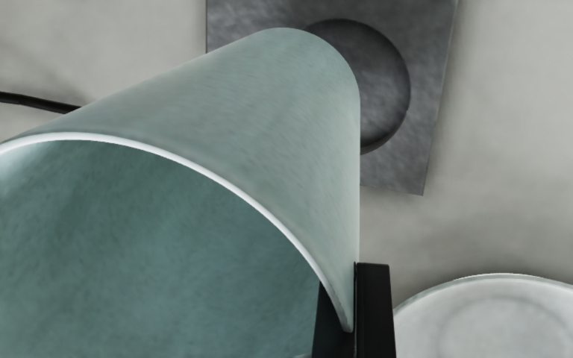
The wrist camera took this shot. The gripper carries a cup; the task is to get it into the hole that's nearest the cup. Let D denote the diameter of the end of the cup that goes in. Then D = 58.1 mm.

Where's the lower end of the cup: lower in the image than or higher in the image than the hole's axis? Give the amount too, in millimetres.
higher, 3.3 mm

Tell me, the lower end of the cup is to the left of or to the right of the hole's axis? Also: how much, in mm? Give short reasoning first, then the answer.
Leading end at [287, 99], hole at [337, 91]
Gap along the axis ≈ 26.7 mm
Pushed straight in, it lands at [304, 81]
Its miss has a component of 34.1 px to the left
Scale that way ≈ 2.33 px/mm
Offset = 34.1 / 2.33 = 14.6 mm
So: left, 14.6 mm

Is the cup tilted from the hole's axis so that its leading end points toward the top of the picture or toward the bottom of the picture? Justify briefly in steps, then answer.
Leading end at [287, 99]
50 mm back along its center line: [249, 157]
If it were straight, that would be at [246, 144]
The difference has a component of 12.2 px toward the bottom of the picture
At about 3.0 px/mm, that's 12.2 / 3.0 = 4.1 mm
Its rear end leans asin(4.1 / 50) = 5° that way, so its leading end points toward the top of the picture
So: up

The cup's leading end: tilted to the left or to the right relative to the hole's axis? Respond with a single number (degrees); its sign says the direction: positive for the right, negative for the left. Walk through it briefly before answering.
Leading end at [287, 99]
50 mm back along its center line: [249, 157]
If it were straight, that would be at [246, 144]
The difference has a component of 3.0 px to the right
At about 3.08 px/mm, that's 3.0 / 3.08 = 1.0 mm
Its rear end leans asin(1.0 / 50) = 1° that way, so its leading end points to the left
So: -1
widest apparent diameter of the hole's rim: 143 px
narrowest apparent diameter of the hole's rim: 137 px
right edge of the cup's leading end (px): [360, 104]
